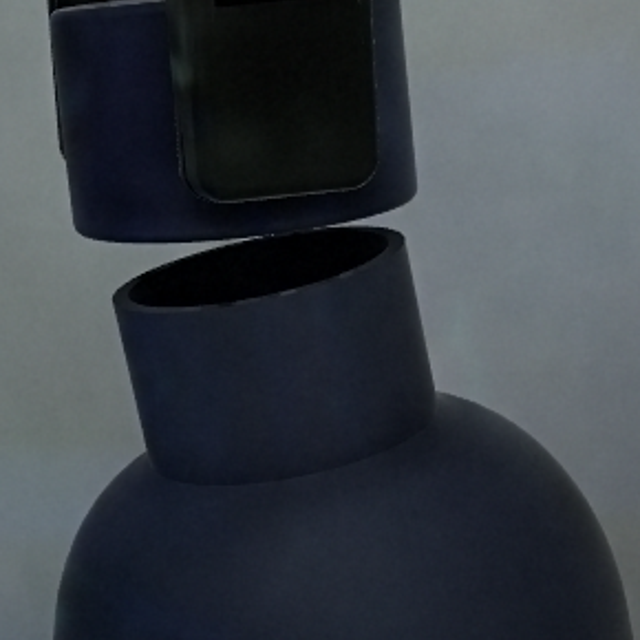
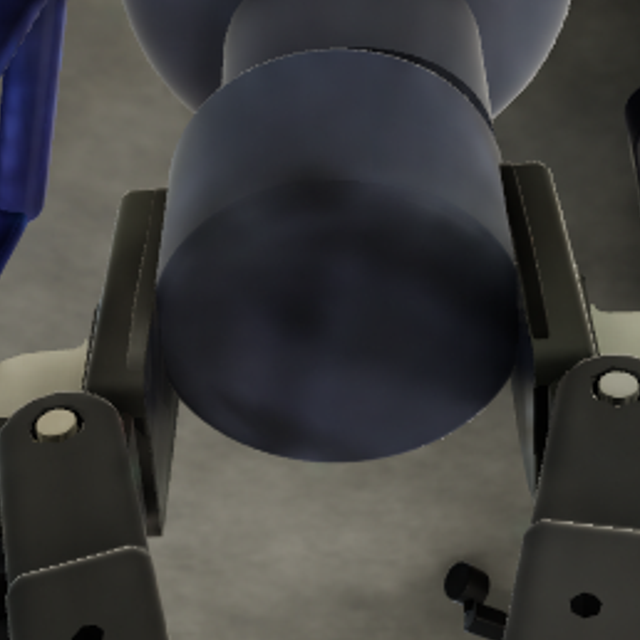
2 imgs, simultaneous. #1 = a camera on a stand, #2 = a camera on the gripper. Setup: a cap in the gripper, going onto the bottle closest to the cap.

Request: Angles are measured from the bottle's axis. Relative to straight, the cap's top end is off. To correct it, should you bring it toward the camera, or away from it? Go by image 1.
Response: toward
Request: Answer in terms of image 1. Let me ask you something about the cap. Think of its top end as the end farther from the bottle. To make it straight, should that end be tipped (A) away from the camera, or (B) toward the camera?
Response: B
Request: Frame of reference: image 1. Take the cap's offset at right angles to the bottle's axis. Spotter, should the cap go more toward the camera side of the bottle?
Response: Yes
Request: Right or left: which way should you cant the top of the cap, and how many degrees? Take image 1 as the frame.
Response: Left, 6 degrees
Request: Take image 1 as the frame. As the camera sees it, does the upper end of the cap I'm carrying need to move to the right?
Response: No
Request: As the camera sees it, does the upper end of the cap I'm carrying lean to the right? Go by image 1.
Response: Yes
